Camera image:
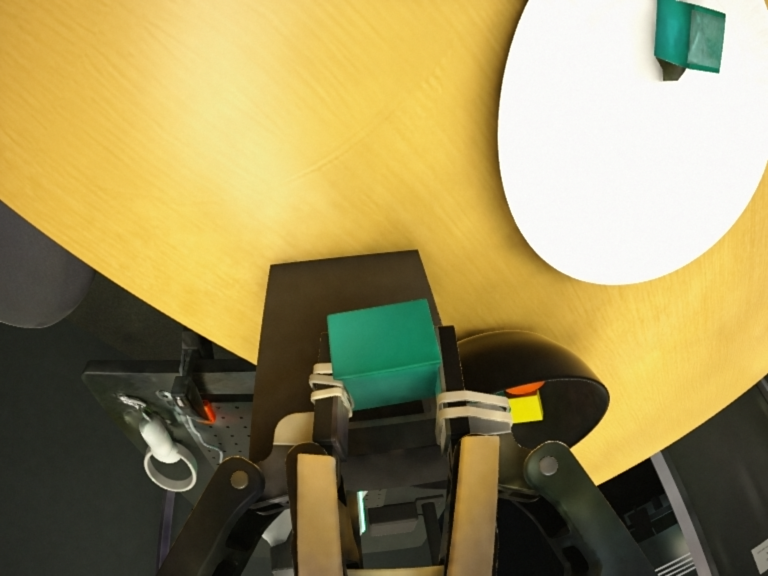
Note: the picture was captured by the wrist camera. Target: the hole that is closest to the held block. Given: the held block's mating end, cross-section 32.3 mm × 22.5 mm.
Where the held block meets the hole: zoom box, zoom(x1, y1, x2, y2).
zoom(320, 280, 510, 470)
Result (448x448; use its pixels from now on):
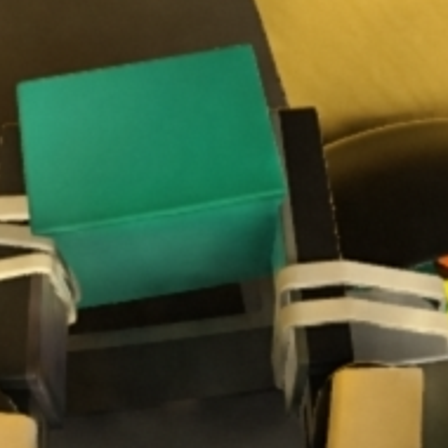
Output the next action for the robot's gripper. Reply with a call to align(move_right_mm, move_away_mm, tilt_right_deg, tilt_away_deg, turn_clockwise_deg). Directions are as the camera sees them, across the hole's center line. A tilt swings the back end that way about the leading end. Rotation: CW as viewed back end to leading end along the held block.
align(-1.9, -2.3, 3, 15, 0)
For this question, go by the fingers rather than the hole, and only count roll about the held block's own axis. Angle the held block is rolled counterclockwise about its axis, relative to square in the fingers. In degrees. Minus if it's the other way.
6
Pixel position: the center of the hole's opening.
[151, 264]
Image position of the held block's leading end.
[162, 228]
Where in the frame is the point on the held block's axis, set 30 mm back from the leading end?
[147, 149]
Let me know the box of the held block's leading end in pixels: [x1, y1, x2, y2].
[56, 149, 275, 310]
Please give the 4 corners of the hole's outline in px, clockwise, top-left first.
[47, 219], [237, 197], [264, 310], [56, 336]
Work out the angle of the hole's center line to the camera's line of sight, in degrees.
33 degrees
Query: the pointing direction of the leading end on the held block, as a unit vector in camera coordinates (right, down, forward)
[0.08, 0.55, 0.83]
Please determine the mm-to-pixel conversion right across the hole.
6.1
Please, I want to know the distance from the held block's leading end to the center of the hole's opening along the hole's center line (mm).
6.9 mm
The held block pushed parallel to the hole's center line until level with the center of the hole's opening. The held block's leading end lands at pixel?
[163, 252]
